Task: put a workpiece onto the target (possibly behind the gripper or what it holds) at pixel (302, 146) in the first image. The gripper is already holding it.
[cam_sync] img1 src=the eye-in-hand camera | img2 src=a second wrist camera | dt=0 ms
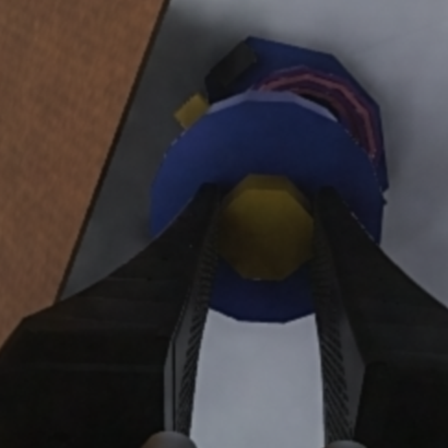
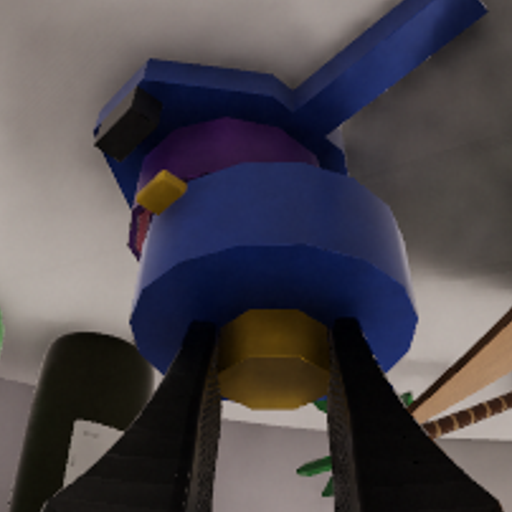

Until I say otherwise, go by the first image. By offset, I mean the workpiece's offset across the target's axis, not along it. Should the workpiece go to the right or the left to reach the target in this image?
The right
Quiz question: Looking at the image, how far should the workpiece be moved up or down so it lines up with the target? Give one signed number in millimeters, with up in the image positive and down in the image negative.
+11.6 mm
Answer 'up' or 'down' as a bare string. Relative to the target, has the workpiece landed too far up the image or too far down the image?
down
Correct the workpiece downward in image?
No
